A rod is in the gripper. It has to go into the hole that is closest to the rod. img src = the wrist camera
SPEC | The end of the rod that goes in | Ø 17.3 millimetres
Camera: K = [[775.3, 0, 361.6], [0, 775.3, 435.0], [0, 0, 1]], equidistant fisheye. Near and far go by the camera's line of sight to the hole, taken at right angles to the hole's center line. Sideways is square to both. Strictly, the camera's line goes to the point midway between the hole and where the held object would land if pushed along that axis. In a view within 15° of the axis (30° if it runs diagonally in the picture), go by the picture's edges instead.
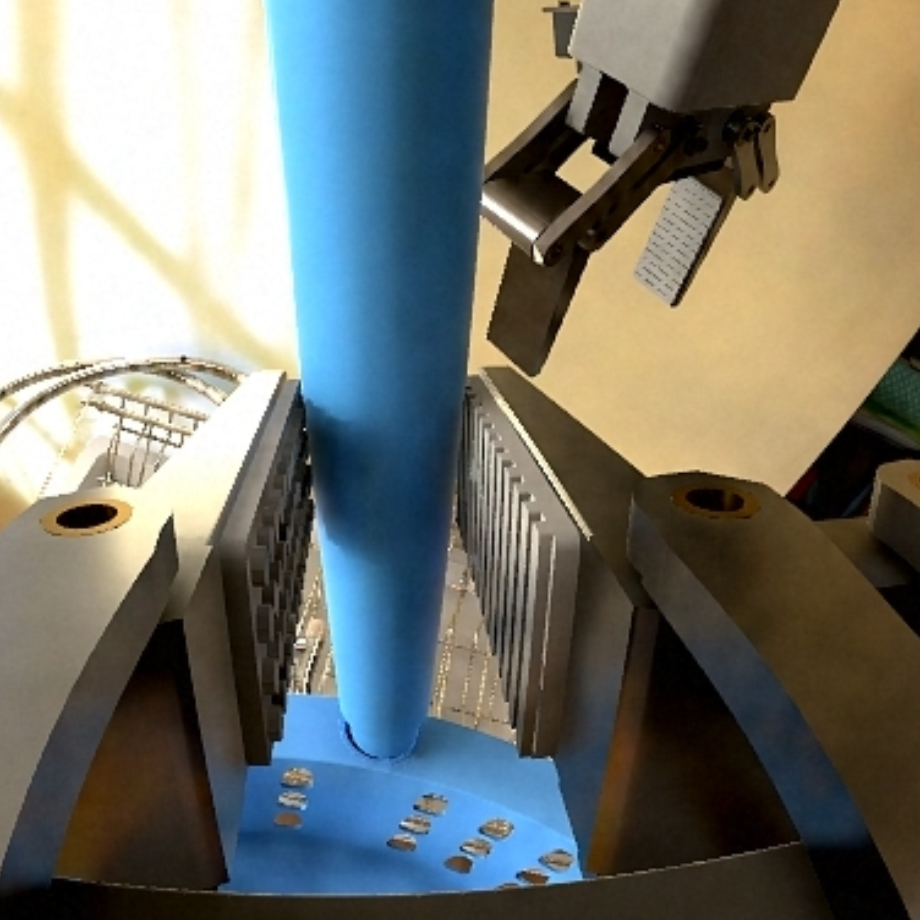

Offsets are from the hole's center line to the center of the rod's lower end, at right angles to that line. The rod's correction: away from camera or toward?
Away from the camera.
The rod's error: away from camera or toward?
Toward the camera.
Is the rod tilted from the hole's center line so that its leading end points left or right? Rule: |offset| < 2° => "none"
right
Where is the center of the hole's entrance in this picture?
[382, 723]
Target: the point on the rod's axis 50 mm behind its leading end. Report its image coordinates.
[385, 634]
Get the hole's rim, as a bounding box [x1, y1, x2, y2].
[345, 689, 419, 759]
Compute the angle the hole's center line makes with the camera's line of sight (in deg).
23°
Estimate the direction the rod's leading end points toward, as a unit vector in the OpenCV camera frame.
[0.03, 0.69, 0.72]
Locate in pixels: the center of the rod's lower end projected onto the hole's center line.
[383, 721]
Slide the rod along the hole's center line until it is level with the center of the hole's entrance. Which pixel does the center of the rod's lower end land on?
[383, 730]
